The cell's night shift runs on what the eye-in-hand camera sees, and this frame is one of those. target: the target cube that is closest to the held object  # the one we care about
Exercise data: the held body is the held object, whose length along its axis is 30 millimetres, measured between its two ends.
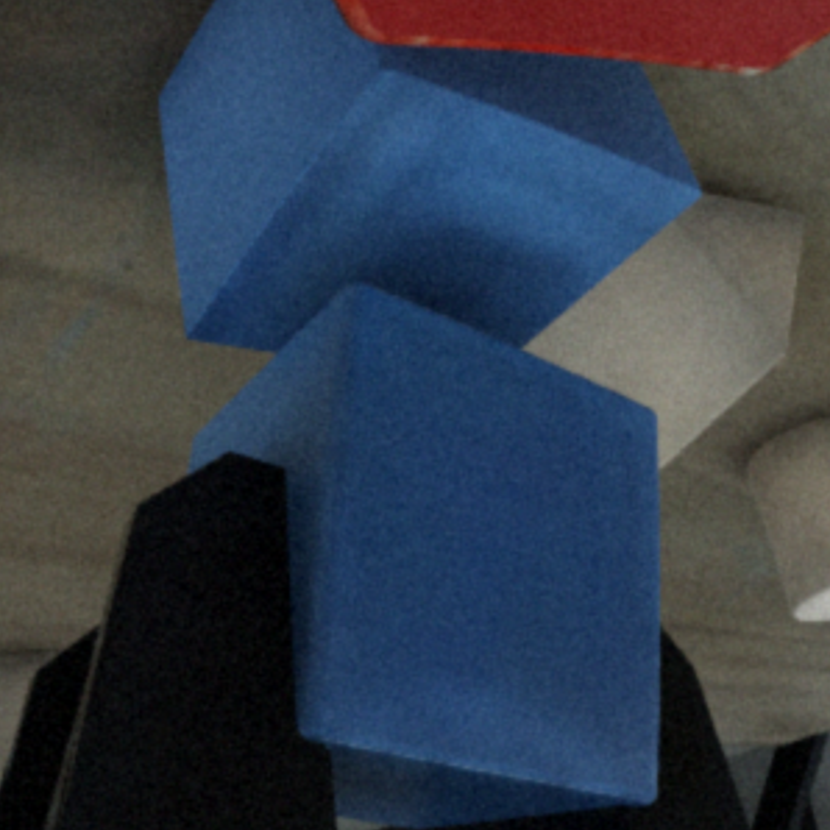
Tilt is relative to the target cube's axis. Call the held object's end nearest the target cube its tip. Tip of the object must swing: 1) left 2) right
1
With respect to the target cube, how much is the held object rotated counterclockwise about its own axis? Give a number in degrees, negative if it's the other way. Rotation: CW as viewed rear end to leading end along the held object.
1
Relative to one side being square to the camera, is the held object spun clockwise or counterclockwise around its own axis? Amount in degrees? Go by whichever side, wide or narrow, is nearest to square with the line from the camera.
clockwise, 30°
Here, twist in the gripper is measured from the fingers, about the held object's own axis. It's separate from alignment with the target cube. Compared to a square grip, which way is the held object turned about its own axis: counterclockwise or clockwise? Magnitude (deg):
counterclockwise, 1°
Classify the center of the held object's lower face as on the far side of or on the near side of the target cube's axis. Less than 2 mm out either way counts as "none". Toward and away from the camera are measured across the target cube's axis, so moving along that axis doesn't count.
far side
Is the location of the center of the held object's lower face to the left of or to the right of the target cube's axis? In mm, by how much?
left, 5.0 mm
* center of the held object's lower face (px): (413, 419)
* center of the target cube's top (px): (440, 261)
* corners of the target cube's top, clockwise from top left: (383, 66), (707, 194), (476, 391), (181, 341)
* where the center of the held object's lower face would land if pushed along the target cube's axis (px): (394, 340)
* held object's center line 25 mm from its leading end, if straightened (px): (481, 724)
